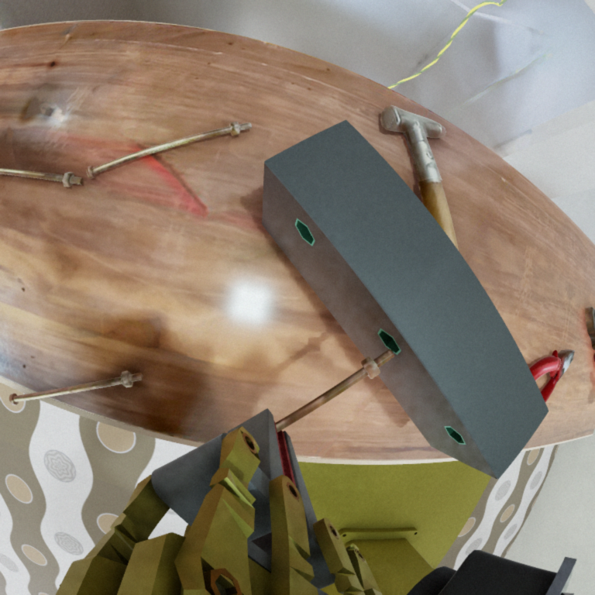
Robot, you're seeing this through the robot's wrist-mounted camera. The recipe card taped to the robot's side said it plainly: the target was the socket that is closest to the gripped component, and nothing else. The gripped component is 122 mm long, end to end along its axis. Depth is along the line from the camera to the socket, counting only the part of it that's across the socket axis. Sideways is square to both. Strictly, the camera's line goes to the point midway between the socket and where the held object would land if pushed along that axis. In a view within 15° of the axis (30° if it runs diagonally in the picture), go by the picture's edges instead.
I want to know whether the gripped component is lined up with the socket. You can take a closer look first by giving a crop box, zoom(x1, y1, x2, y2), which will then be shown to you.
zoom(310, 330, 430, 450)
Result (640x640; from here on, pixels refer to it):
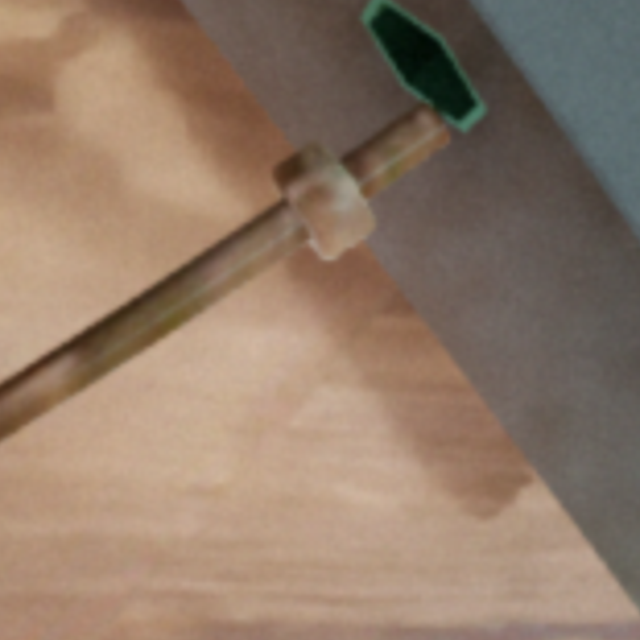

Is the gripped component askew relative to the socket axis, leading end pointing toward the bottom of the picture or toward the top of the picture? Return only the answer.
Down

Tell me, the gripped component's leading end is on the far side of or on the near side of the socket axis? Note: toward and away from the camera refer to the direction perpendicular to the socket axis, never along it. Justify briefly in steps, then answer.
Leading end at [435, 121], socket at [421, 63]
Gap along the axis ≈ 1.8 mm
Pushed straight in, it lands at [449, 108]
Its miss has a component of 8.9 px to the far side
Scale that way ≈ 3.72 px/mm
Offset = 8.9 / 3.72 = 2.4 mm
Final answer: Far side

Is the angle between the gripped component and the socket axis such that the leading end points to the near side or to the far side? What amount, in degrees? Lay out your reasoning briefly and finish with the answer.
If it were straight, the gripped component would be seen about 72° from end-on
It's seen about 77° from end-on
Its tail end leans 77 - 72 = 5° to the far side, so its leading end points to the near side
Final answer: Near side, 5 deg
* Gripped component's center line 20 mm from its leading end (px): [249, 250]
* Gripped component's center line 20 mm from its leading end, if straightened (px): [267, 269]
